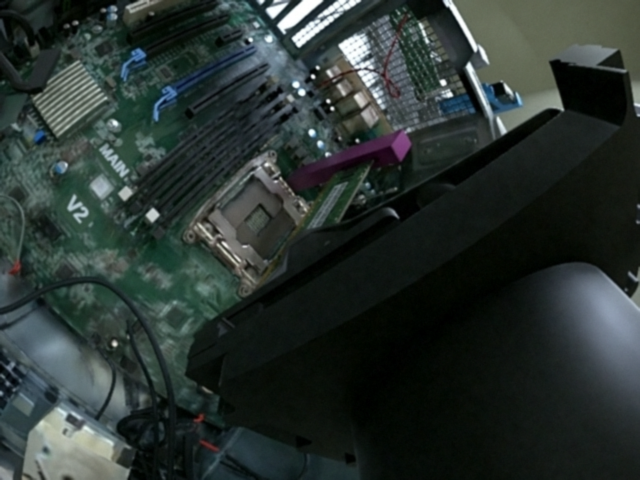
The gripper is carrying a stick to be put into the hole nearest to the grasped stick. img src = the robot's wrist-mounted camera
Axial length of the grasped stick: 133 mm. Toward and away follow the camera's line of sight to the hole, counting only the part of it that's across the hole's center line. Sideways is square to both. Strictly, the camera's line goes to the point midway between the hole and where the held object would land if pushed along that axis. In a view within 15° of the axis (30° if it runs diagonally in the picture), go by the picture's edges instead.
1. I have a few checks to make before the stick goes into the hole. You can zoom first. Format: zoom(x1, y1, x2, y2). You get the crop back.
zoom(270, 130, 400, 260)
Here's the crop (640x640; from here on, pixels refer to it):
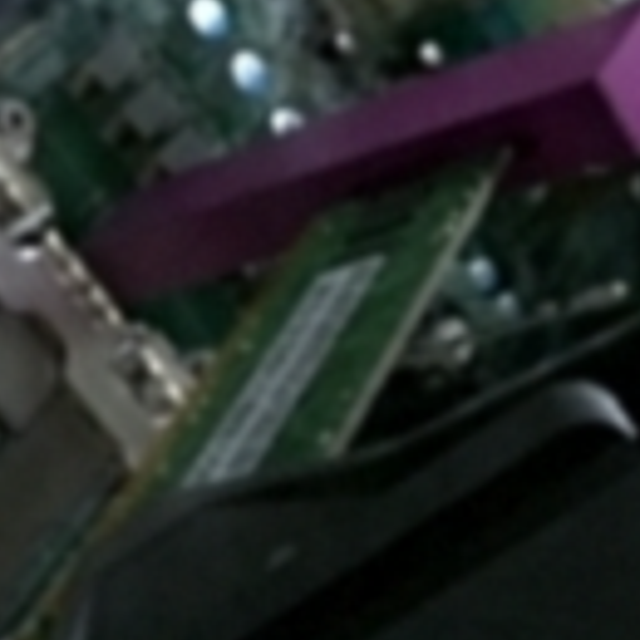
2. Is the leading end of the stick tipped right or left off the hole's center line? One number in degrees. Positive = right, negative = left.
-4
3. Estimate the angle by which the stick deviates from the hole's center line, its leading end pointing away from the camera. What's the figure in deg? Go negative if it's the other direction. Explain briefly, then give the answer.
If it were straight, the stick would be seen about 46° from end-on
It's seen about 40° from end-on
Its rear end leans 46 - 40 = 6° towards the camera, so its leading end points away from the camera
So: 6
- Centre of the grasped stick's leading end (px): [409, 185]
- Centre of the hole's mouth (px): [436, 170]
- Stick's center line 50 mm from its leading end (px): [236, 454]
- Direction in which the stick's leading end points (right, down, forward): [0.43, -0.71, 0.56]
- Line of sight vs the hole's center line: 45 degrees
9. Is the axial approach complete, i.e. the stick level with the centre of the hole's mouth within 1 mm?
No
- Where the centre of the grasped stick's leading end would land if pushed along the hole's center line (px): [425, 164]
